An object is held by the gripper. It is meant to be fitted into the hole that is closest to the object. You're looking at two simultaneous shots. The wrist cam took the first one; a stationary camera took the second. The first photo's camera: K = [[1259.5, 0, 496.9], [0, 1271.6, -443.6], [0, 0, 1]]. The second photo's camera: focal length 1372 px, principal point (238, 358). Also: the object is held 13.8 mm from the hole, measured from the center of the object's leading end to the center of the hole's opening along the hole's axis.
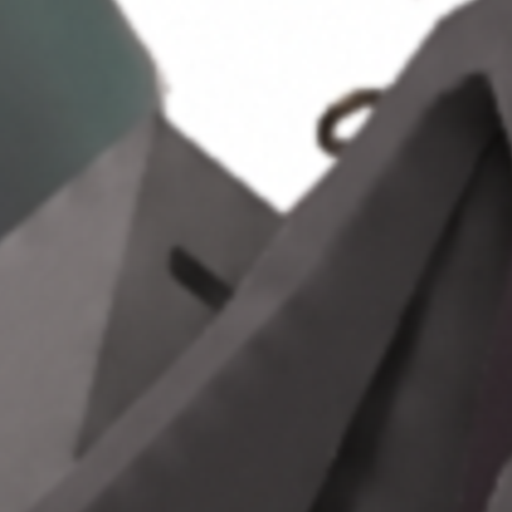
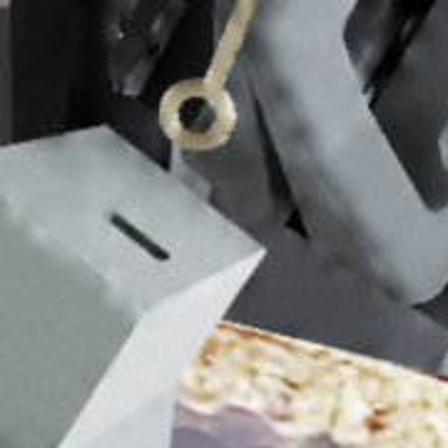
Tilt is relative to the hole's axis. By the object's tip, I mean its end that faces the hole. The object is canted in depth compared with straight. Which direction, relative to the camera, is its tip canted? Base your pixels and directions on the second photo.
Away from the camera
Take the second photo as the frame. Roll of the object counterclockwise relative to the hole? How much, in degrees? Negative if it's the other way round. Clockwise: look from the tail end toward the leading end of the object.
23.2
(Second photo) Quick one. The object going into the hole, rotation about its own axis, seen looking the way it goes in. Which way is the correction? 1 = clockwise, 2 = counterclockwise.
1
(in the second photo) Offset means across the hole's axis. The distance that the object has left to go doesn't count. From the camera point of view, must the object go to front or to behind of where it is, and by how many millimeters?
To behind, 4 mm
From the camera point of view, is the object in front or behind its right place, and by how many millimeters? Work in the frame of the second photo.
In front, 4 mm
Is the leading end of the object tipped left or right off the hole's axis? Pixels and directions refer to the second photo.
Right
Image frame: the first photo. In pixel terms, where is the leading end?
(322, 153)
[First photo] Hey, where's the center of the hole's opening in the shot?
(209, 288)
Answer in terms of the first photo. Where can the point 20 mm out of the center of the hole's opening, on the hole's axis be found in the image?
(377, 150)
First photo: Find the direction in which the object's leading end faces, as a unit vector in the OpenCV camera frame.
[-0.78, 0.63, -0.01]
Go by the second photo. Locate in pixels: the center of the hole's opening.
(135, 234)
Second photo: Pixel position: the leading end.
(181, 147)
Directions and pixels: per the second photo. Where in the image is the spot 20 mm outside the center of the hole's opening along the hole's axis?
(221, 94)
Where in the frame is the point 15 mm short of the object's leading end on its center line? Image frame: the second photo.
(237, 28)
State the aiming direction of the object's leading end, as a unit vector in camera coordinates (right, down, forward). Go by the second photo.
[-0.42, 0.76, 0.50]
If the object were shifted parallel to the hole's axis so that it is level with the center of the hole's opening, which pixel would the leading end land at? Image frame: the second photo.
(122, 244)
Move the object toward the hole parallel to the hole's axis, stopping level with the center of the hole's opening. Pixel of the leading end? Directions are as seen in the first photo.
(212, 244)
